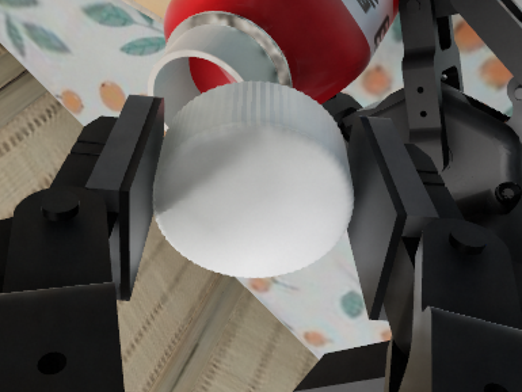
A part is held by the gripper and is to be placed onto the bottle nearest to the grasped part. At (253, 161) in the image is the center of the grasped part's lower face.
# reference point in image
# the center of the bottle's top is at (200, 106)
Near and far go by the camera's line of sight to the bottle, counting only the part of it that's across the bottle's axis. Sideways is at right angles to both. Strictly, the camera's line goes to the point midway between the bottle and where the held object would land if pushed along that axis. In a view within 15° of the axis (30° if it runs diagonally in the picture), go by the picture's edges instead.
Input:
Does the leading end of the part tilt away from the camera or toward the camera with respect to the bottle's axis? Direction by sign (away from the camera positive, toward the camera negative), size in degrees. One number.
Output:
+12
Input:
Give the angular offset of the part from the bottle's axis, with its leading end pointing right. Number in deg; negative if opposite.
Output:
-17
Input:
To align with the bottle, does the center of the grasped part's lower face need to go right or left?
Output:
Left
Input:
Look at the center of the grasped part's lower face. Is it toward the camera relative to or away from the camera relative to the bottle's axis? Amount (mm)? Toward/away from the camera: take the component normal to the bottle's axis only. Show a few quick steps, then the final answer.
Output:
Leading end at (253, 161), bottle at (200, 106)
Gap along the axis ≈ 24.1 mm
Pushed straight on, it lands at (288, 107)
Its miss has a component of 52.6 px toward the camera
Scale that way ≈ 2.99 px/mm
Offset = 52.6 / 2.99 = 17.6 mm
Answer: Toward, 17.6 mm
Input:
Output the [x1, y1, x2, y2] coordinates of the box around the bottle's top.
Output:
[147, 49, 257, 157]
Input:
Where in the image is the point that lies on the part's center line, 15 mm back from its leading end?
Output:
(252, 205)
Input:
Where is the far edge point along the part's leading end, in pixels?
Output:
(210, 220)
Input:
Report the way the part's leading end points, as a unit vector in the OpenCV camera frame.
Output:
[0.01, -0.57, 0.82]
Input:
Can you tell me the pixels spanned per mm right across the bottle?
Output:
3.7
